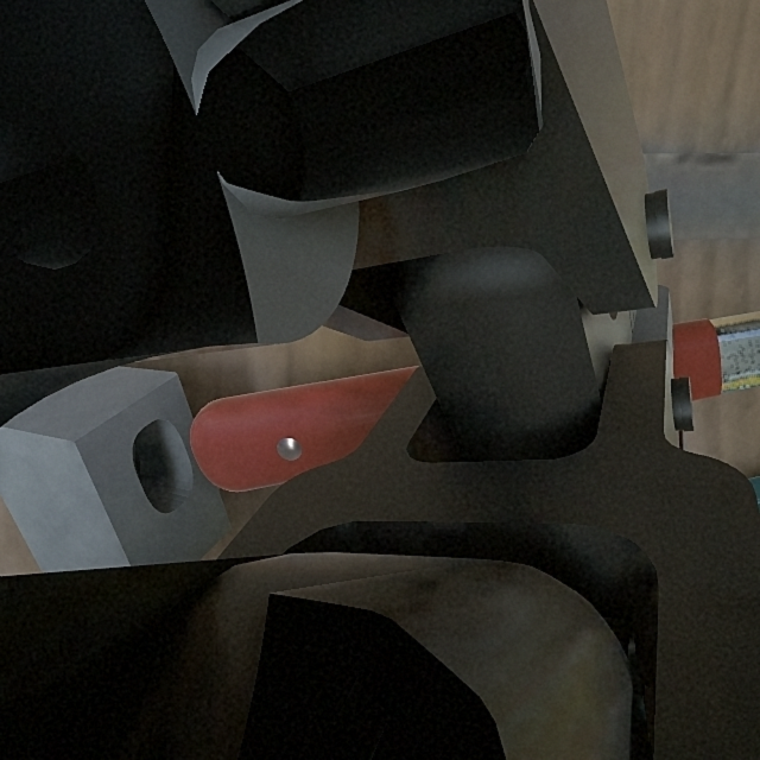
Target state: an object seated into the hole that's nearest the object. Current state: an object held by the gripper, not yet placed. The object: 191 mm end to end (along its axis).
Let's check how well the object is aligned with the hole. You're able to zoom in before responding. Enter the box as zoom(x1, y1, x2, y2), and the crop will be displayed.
zoom(30, 350, 440, 760)
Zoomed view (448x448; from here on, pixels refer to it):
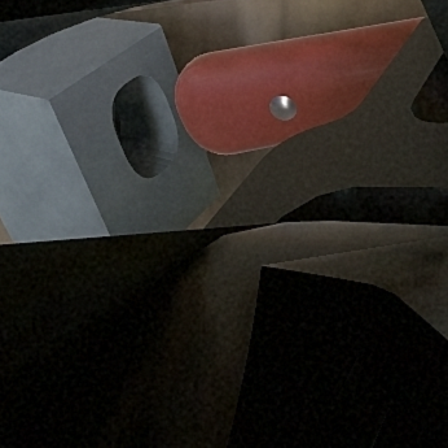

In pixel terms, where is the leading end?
(184, 110)

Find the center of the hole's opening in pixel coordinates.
(146, 127)

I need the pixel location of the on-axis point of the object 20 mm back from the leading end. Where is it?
(297, 90)

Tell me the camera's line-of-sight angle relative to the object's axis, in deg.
61

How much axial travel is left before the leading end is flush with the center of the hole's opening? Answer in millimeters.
6.9 mm

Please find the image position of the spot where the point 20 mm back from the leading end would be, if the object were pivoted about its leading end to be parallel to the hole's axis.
(279, 128)

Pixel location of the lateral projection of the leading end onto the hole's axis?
(176, 133)

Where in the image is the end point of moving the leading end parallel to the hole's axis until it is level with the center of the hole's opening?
(154, 105)

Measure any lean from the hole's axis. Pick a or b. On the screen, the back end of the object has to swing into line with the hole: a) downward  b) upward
a

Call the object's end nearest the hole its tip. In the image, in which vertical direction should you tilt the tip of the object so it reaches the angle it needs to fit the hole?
Up

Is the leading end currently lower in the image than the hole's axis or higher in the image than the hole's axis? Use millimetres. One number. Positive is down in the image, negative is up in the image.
-3.9

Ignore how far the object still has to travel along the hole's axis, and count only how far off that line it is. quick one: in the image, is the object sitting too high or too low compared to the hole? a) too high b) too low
a

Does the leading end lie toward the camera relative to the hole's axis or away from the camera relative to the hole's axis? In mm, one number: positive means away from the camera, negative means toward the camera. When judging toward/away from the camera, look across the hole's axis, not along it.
0.6

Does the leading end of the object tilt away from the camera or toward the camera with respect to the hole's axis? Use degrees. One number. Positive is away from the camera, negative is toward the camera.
-14

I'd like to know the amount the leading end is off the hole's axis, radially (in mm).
3.9

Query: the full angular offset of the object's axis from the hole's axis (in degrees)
23
